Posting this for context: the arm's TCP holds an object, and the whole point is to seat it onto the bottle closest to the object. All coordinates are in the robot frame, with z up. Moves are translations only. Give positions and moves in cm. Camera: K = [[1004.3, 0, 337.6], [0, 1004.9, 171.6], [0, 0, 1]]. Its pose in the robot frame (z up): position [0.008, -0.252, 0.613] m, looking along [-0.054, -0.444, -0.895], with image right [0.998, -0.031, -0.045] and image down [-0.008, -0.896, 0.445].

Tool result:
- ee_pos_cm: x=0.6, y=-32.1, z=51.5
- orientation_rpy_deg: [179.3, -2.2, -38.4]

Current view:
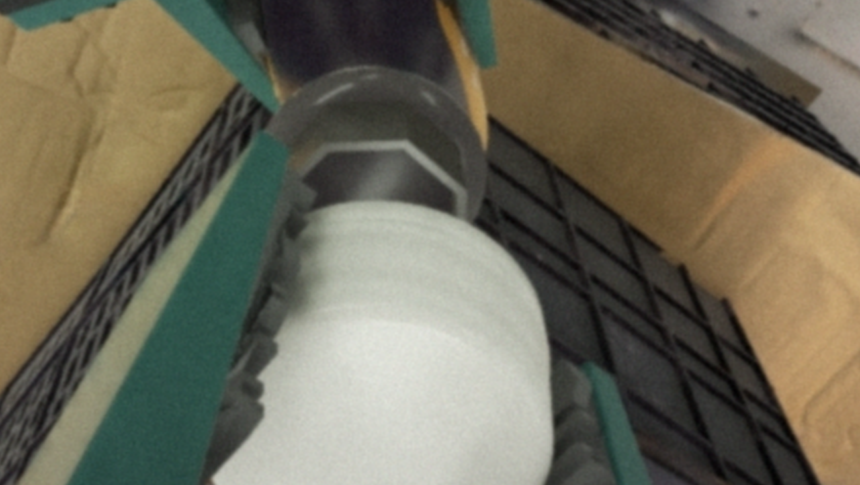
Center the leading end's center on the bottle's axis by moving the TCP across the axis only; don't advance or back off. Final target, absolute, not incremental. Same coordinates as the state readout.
x=0.4, y=-32.8, z=51.5
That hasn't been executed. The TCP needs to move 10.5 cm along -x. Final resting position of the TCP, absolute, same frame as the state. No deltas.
x=-9.9, y=-32.1, z=51.5
